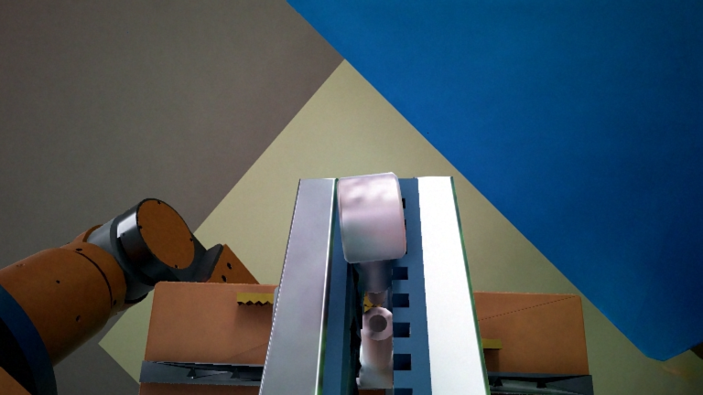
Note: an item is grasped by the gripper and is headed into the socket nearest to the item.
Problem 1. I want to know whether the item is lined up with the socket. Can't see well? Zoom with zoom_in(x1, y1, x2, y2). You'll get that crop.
zoom_in(290, 190, 490, 390)
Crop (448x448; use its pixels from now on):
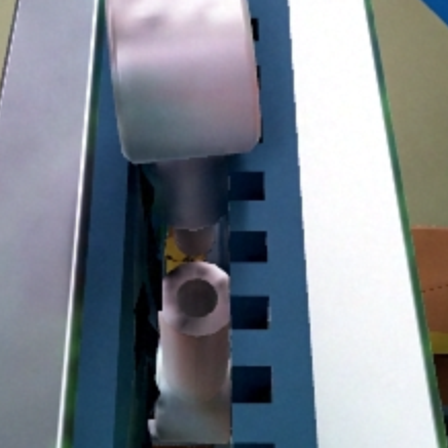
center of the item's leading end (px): (194, 238)
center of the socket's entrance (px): (196, 298)
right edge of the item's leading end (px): (214, 241)
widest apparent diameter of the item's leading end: 40 px
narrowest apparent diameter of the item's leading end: 38 px
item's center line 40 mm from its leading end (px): (179, 45)
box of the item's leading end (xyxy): [174, 219, 214, 257]
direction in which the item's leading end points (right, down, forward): [0.06, 0.41, 0.91]
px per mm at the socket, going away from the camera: 11.8
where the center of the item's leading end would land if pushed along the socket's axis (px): (192, 252)
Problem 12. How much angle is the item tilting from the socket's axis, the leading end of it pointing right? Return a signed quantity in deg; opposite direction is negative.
3
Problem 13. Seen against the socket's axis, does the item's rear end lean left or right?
left
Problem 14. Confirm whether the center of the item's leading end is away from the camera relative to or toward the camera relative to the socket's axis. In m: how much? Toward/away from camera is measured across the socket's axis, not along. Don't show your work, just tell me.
away, 0.0039 m
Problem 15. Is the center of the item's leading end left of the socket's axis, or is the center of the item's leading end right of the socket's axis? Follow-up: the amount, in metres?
left, 0.0009 m
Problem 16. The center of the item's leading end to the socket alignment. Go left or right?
right
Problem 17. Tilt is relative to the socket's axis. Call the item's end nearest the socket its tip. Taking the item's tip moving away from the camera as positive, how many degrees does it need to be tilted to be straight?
-8°
